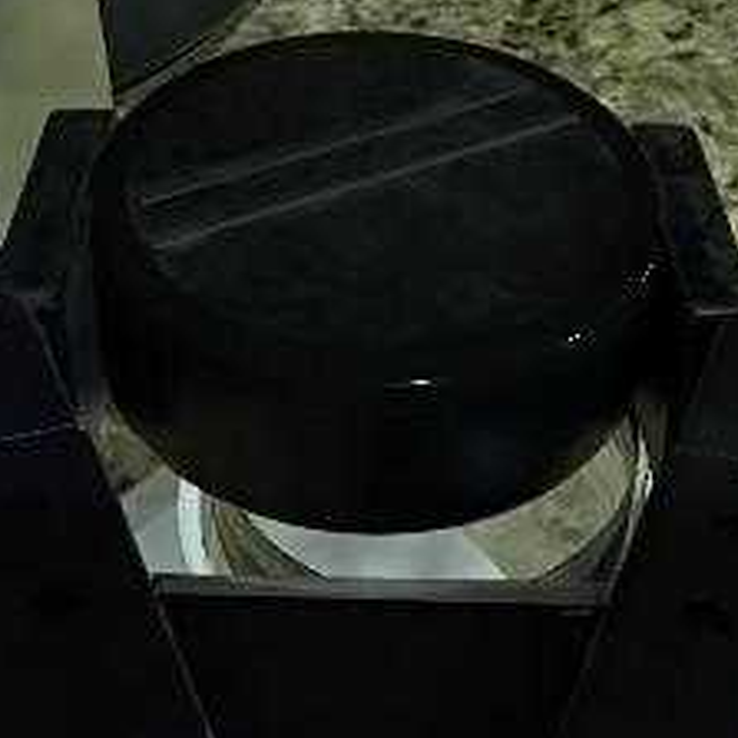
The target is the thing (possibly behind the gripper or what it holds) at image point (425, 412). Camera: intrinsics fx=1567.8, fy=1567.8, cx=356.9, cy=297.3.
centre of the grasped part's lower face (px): (370, 331)
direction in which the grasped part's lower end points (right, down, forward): [-0.02, 0.75, 0.66]
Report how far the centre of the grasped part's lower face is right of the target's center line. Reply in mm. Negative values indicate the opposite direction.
-6.1
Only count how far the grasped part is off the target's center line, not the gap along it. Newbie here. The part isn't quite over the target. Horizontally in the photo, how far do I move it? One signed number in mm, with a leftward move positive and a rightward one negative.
-6.1 mm
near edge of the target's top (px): (419, 613)
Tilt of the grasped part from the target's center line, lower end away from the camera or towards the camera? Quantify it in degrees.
towards, 7°
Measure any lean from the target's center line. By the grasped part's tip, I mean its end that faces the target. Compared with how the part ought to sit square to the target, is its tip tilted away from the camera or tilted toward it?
Toward it
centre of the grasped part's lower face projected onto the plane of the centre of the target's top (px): (369, 404)
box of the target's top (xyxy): [198, 246, 652, 612]
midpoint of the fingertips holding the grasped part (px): (371, 175)
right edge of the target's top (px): (654, 422)
